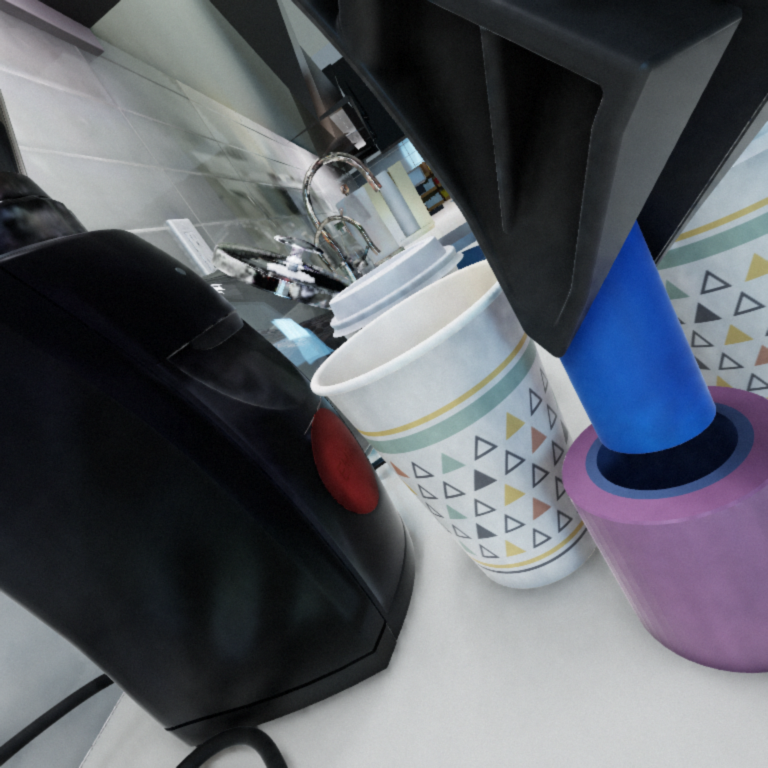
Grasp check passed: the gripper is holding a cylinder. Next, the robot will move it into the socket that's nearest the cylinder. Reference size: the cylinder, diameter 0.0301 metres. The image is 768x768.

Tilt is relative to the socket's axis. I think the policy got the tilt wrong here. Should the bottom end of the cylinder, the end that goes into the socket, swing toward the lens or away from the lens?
away

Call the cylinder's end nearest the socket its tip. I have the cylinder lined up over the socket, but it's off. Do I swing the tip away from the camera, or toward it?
Away from the camera.

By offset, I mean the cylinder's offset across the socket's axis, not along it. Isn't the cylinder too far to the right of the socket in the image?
Yes

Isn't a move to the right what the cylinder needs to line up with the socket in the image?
No

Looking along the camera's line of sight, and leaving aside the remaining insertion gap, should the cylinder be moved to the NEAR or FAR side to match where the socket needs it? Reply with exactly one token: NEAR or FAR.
NEAR

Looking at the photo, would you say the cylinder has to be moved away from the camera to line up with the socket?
No
